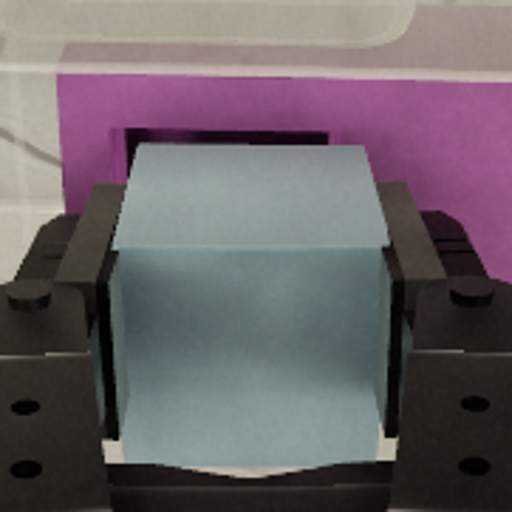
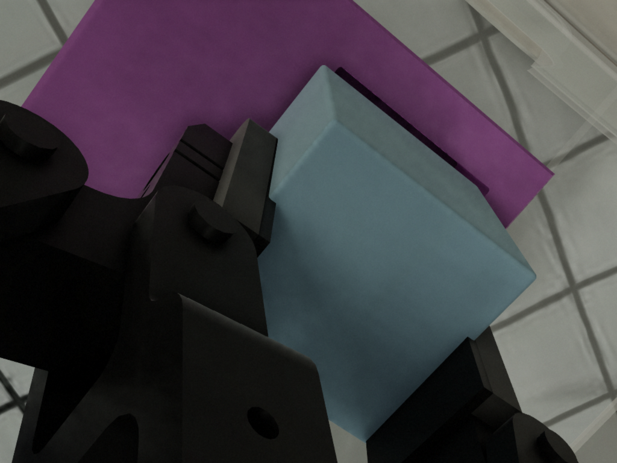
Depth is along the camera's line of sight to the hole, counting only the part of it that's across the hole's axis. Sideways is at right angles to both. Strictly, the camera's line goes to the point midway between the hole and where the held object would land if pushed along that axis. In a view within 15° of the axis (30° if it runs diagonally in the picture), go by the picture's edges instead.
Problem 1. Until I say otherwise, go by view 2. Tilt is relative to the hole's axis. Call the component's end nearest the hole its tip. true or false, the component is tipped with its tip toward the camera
true
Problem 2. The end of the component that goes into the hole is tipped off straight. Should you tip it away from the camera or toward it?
away
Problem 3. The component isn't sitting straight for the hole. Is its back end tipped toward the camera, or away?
Away
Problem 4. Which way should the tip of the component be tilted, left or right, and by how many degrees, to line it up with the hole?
Left, 6 degrees
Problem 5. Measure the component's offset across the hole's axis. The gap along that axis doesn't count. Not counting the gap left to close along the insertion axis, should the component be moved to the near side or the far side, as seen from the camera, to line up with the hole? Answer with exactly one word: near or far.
far
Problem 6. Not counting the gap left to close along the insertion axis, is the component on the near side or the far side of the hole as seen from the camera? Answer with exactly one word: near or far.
near
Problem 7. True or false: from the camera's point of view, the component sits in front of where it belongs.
True
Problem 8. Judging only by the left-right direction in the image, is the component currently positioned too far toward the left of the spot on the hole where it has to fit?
Yes
